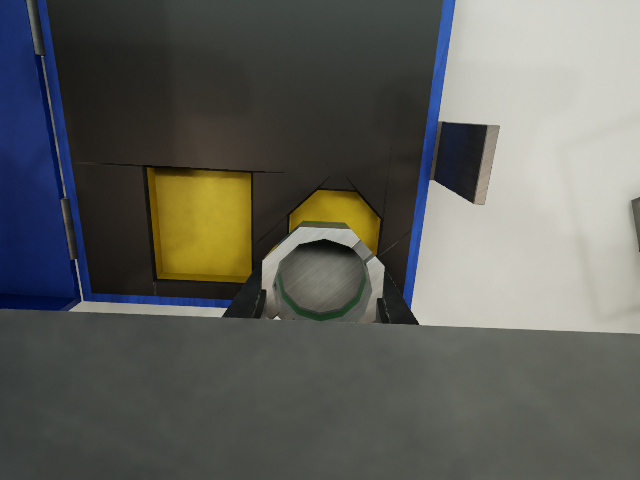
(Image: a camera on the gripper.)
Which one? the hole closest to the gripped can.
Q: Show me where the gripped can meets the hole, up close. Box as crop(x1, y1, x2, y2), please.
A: crop(190, 110, 430, 350)
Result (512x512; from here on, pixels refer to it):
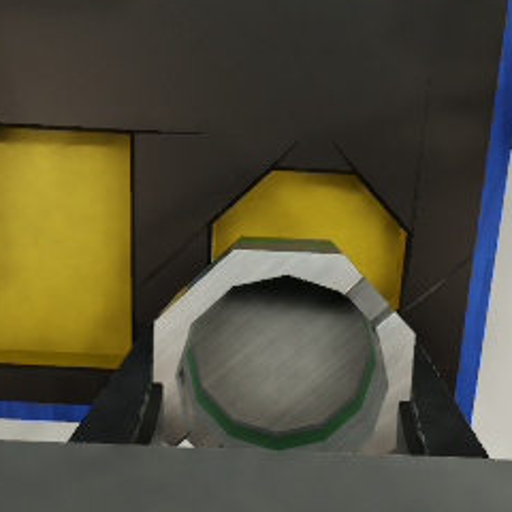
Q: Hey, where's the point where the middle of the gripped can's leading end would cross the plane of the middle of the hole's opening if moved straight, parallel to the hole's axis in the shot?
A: (280, 296)
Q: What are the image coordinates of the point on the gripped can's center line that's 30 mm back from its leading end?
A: (282, 380)
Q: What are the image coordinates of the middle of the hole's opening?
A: (306, 269)
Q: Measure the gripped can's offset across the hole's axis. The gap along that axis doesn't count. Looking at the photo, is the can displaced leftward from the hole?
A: Yes
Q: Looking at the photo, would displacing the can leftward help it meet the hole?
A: No
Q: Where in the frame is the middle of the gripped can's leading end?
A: (280, 343)
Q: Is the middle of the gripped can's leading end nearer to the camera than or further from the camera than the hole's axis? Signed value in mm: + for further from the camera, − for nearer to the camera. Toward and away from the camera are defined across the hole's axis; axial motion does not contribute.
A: +6.2
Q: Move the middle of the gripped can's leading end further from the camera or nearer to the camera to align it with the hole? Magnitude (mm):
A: Nearer, 6.2 mm
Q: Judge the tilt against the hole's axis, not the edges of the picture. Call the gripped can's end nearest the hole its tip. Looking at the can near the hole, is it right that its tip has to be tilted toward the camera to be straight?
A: Yes
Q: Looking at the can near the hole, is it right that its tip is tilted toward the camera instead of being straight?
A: No
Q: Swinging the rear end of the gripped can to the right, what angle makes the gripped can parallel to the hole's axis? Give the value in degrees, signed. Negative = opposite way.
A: -1
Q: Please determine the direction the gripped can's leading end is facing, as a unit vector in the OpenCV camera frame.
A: [0.00, -0.12, 0.99]
